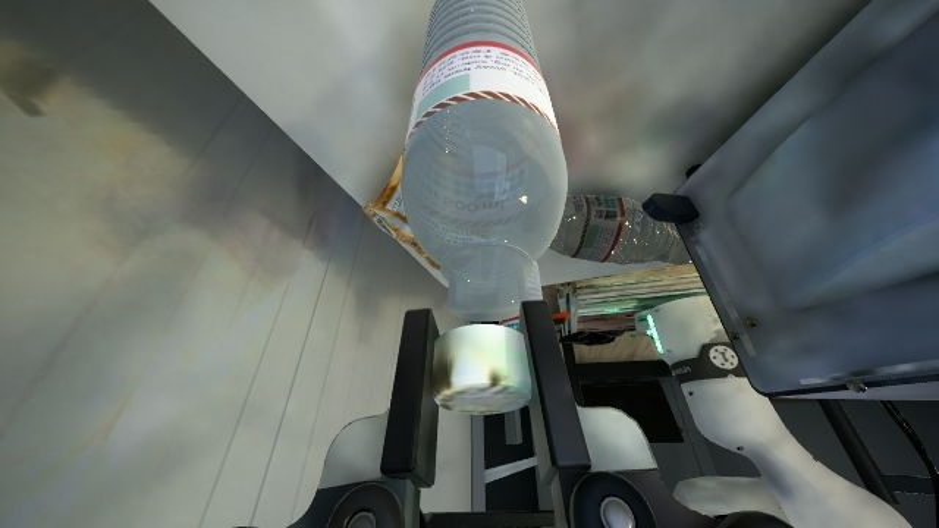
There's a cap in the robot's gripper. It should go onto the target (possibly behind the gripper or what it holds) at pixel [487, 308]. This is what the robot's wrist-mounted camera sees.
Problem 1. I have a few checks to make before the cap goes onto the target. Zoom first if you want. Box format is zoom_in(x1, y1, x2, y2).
zoom_in(400, 240, 590, 430)
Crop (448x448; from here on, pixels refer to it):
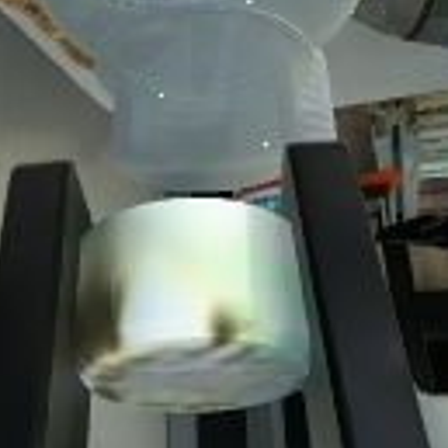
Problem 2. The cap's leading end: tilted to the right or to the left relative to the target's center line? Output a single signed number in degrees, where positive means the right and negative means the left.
-1.3
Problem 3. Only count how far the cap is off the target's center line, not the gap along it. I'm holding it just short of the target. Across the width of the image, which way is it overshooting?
To the left.
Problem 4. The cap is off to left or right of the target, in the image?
Left
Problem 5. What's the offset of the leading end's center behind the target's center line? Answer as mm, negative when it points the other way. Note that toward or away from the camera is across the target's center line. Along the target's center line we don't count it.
1.6
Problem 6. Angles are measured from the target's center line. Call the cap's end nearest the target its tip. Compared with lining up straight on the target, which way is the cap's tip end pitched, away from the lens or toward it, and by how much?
Away from the lens, 11.8°
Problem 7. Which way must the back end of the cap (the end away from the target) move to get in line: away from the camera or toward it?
Away from the camera
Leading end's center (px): (190, 256)
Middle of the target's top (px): (205, 160)
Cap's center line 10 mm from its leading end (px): (194, 340)
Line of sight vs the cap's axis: 64.0°
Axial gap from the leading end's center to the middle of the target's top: 11.7 mm
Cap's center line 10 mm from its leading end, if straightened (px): (192, 345)
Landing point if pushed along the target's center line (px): (188, 165)
